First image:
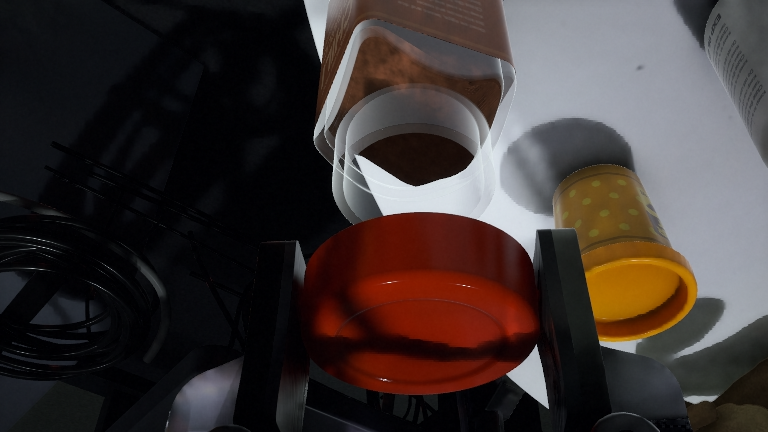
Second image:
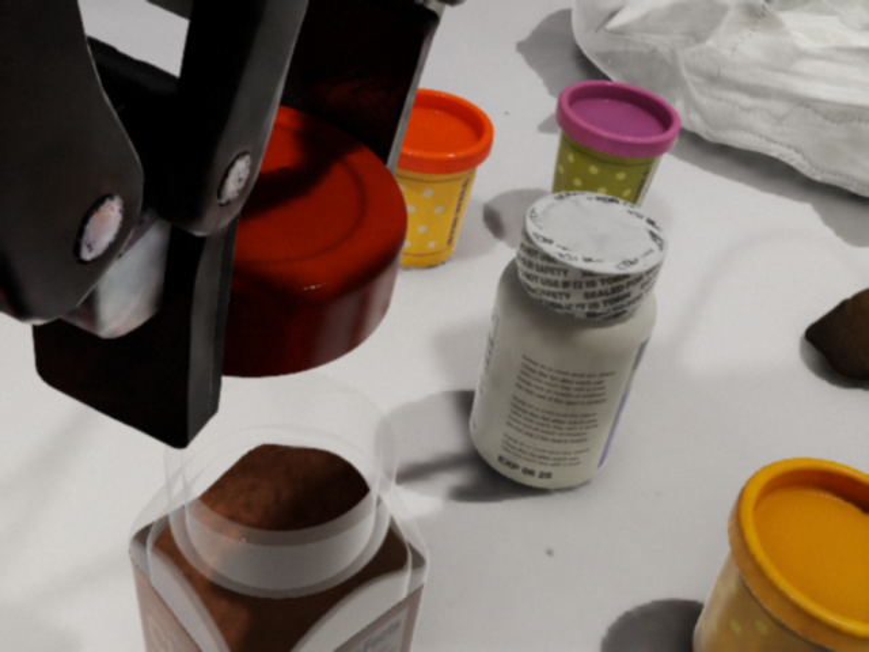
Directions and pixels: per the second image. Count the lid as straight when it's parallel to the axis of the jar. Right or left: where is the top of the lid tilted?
right
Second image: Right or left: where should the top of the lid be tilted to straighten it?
left
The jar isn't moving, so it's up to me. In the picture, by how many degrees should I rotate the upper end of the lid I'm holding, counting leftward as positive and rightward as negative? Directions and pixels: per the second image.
6°
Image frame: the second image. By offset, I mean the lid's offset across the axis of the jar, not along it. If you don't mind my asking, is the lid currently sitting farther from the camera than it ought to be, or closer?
farther
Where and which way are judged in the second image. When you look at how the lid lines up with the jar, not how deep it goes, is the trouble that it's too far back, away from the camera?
Yes
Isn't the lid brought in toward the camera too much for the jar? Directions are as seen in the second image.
No
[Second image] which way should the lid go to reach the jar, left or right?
right
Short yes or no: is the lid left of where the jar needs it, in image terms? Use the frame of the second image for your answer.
Yes
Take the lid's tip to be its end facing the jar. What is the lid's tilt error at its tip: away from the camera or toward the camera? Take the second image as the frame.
The tip is off by 3° away from the camera.
